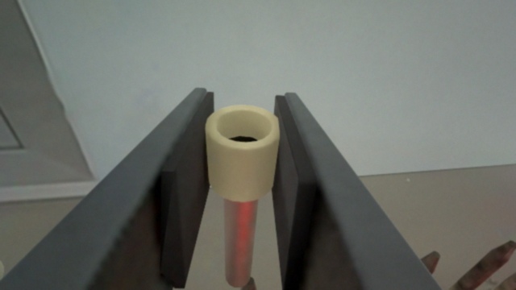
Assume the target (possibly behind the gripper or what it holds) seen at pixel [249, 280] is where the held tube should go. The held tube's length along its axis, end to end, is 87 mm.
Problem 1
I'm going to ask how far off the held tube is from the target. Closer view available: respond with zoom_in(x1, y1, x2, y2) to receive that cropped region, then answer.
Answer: zoom_in(200, 190, 300, 290)
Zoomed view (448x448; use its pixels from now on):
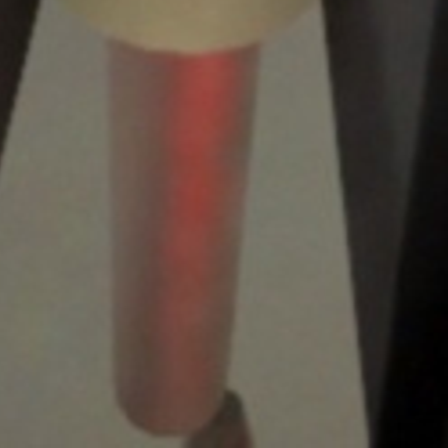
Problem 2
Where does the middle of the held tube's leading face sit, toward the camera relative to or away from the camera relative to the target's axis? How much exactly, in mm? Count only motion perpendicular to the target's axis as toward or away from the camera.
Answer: Away, 2 mm
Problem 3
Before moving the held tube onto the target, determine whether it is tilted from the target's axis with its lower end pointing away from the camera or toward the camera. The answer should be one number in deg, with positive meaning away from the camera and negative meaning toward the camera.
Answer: +1
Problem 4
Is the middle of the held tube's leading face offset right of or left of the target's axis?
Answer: Left
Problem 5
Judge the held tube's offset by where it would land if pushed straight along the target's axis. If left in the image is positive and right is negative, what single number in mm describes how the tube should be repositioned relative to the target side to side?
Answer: -6 mm
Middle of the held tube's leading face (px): (170, 379)
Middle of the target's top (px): (223, 407)
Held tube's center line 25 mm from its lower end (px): (176, 249)
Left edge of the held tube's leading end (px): (113, 375)
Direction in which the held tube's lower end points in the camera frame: [-0.07, 0.78, 0.62]
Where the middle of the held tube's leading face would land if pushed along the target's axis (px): (170, 388)
